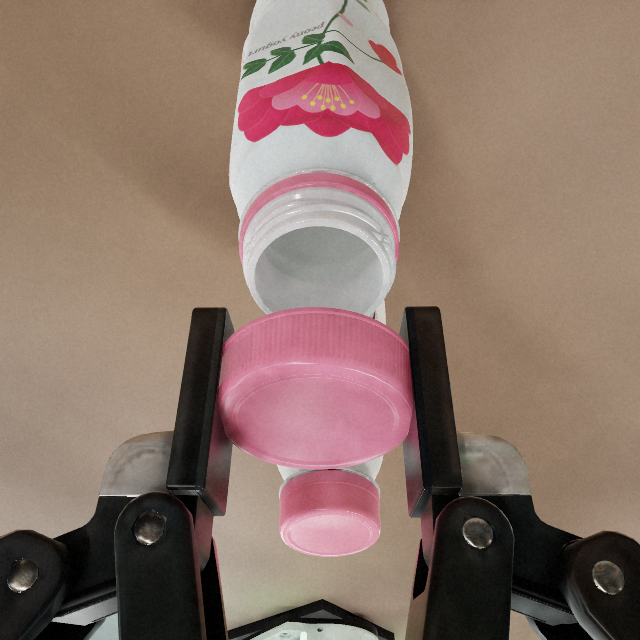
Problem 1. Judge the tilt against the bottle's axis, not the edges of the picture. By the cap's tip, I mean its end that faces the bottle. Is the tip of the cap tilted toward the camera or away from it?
toward
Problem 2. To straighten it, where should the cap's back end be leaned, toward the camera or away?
It should be leaned toward the camera.
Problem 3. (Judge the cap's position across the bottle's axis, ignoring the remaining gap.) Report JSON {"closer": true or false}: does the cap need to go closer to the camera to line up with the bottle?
{"closer": true}
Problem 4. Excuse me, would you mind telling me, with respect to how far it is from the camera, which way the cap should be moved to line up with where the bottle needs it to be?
Nearer the camera
